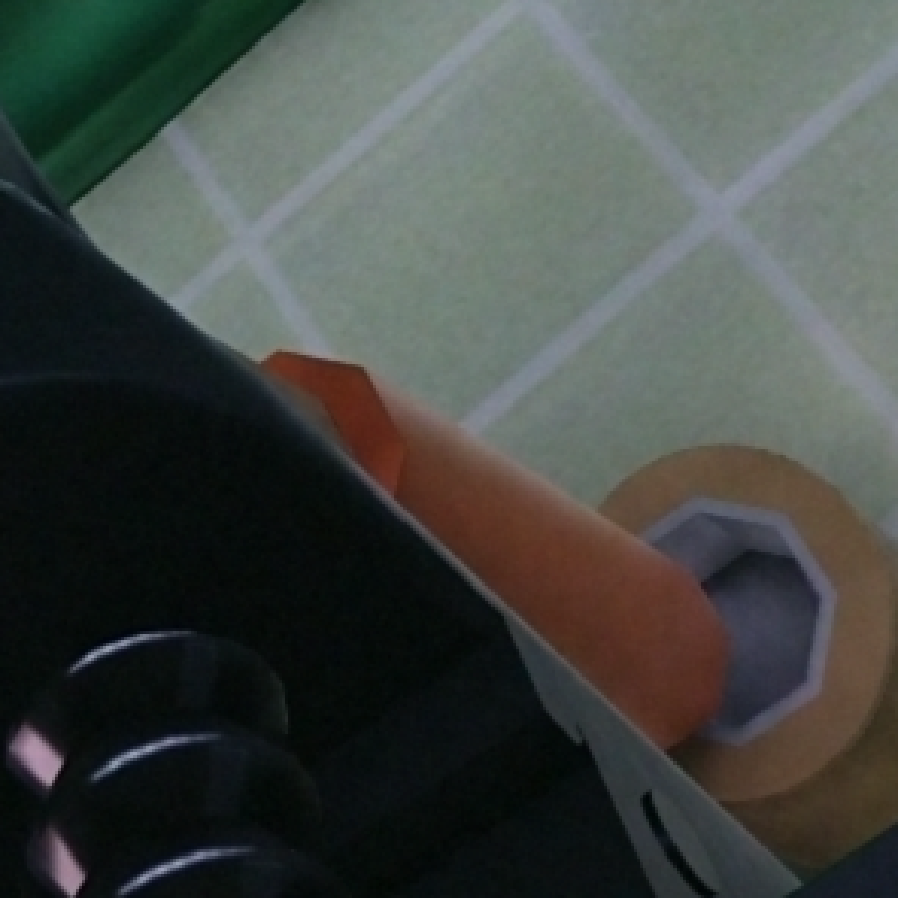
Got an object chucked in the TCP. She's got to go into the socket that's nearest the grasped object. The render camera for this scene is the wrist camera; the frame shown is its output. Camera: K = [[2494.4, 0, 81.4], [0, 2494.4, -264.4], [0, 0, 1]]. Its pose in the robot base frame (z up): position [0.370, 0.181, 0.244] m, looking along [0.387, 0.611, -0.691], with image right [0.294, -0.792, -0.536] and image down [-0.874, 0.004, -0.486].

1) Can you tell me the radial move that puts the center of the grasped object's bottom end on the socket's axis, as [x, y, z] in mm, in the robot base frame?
[5.2, -4.8, 0.0]
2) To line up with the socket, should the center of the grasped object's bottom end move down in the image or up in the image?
up
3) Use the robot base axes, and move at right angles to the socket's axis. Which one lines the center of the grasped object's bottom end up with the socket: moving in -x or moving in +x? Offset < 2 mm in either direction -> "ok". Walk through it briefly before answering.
Move right ≈ 6.3 mm, along [0.35, -0.94, 0.00]
Move down in the image ≈ -3.2 mm, along [-0.94, -0.35, 0.00]
x: 6.3 × 0.35 + -3.2 × -0.94 = 5.2 mm
Final answer: +x
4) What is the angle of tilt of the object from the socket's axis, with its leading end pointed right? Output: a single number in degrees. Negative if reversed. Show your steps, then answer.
Leading end at (640, 654)
30 mm back along its center line: (521, 592)
If it were straight, that would be at (500, 569)
The difference has a component of 18.5 px right
At about 11.48 px/mm, that's 18.5 / 11.48 = 1.6 mm
Its back end leans asin(1.6 / 30) = 3° that way, so its leading end points left
Final answer: -3
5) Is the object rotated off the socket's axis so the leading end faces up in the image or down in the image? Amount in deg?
4 deg up
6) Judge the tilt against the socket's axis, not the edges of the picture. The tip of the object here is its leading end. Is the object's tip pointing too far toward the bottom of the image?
No
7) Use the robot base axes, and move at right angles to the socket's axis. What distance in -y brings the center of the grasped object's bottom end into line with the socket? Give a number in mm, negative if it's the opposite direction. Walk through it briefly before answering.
Move right ≈ 6.3 mm, along [0.35, -0.94, 0.00]
Move down in the image ≈ -3.2 mm, along [-0.94, -0.35, 0.00]
y: 6.3 × -0.94 + -3.2 × -0.35 = -4.8 mm
Final answer: 4.8
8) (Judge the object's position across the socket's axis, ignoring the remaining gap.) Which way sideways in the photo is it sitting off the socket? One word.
left
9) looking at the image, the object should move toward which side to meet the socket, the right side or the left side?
the right side
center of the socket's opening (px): (717, 617)
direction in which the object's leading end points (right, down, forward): [0.49, 0.44, 0.75]
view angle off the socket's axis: 24 deg
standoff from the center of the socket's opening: 3.9 mm
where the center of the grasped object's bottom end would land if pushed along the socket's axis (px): (656, 664)
